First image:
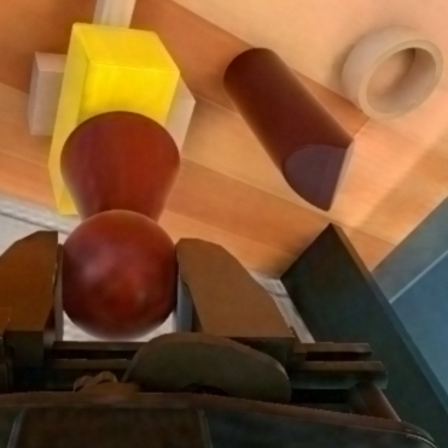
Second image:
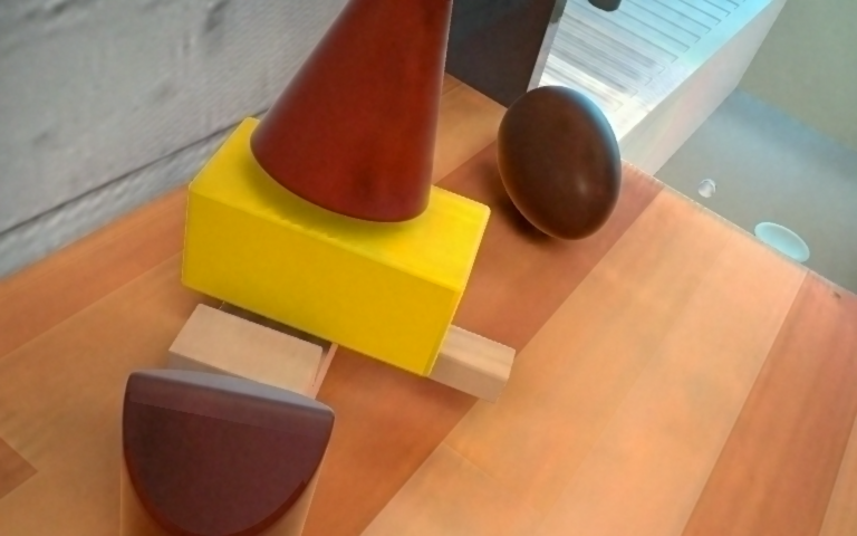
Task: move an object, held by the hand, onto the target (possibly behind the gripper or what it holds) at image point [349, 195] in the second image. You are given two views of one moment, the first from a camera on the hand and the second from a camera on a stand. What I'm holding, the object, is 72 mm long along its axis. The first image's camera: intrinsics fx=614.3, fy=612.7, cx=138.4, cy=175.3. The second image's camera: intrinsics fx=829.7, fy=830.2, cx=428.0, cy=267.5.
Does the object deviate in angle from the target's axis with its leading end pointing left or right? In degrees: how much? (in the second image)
7° left
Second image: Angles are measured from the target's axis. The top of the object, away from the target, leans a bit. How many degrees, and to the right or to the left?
7° to the right
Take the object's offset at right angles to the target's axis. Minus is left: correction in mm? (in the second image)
2.9 mm
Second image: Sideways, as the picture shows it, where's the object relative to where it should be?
Too far left
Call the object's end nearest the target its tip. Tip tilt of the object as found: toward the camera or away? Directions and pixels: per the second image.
As found, the tip is tilted 13° toward the camera.
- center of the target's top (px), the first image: [116, 147]
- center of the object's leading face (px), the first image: [120, 164]
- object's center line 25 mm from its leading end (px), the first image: [119, 206]
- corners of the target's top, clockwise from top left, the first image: [88, 61], [182, 71], [138, 217], [57, 215]
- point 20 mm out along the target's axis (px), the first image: [130, 184]
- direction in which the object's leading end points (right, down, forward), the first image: [-0.02, -0.51, 0.86]
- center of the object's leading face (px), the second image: [340, 172]
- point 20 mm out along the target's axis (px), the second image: [368, 117]
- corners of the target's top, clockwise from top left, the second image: [246, 112], [493, 205], [465, 289], [185, 183]
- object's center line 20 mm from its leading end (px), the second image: [374, 84]
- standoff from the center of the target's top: 5.5 mm
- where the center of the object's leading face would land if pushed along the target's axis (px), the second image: [335, 192]
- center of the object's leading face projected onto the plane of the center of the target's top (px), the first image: [116, 154]
